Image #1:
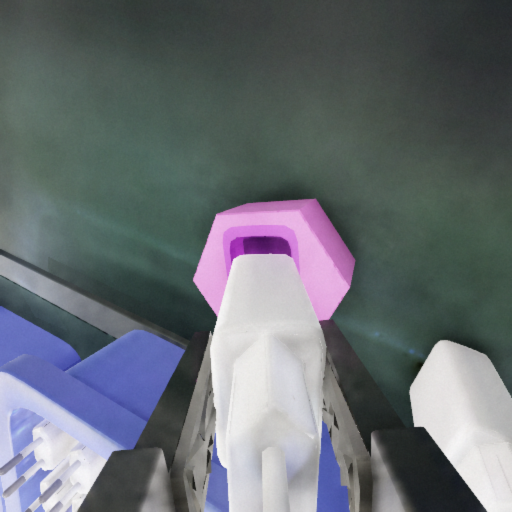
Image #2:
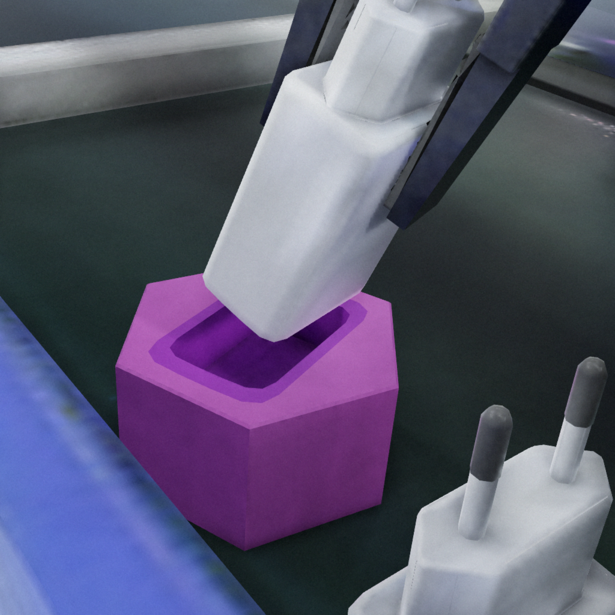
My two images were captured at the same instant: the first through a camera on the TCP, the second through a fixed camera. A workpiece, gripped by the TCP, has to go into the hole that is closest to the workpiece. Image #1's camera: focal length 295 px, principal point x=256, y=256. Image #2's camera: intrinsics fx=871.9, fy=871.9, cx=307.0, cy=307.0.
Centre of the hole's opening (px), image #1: x=262, y=284
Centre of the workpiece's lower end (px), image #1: x=263, y=301
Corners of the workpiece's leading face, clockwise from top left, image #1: x=230, y=253, x=295, y=252, x=293, y=344, x=234, y=345
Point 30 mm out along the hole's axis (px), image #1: x=234, y=315
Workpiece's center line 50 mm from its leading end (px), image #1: x=267, y=392
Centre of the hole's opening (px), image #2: x=263, y=330
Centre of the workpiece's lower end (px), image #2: x=285, y=284
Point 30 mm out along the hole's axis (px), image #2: x=269, y=220
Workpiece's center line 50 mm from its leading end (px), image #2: x=374, y=108
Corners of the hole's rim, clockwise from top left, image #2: x=160, y=350, x=266, y=277, x=357, y=312, x=260, y=395
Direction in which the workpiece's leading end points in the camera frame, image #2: [-0.37, 0.67, 0.64]
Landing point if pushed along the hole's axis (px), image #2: x=282, y=340
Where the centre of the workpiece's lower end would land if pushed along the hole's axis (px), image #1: x=275, y=286

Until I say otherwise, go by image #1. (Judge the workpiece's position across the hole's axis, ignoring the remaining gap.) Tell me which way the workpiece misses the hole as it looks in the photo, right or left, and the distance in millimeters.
Right, 6.1 millimeters

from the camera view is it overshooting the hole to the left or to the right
to the right

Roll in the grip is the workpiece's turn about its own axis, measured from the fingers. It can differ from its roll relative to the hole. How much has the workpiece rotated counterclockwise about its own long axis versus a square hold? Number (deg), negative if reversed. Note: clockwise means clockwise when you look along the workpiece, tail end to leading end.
-5

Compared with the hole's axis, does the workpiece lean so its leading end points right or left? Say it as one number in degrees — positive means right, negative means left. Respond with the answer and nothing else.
-21

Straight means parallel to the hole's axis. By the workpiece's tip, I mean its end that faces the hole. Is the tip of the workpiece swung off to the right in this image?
No.

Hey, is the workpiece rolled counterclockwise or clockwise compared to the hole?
Clockwise

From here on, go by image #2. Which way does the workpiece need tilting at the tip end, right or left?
Right

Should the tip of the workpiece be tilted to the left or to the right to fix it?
The tip should be tilted to the right.

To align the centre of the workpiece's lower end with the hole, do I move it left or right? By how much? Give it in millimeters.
Left, 4.7 mm

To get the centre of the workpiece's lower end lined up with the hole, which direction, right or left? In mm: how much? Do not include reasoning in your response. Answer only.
Left, 4.7 mm
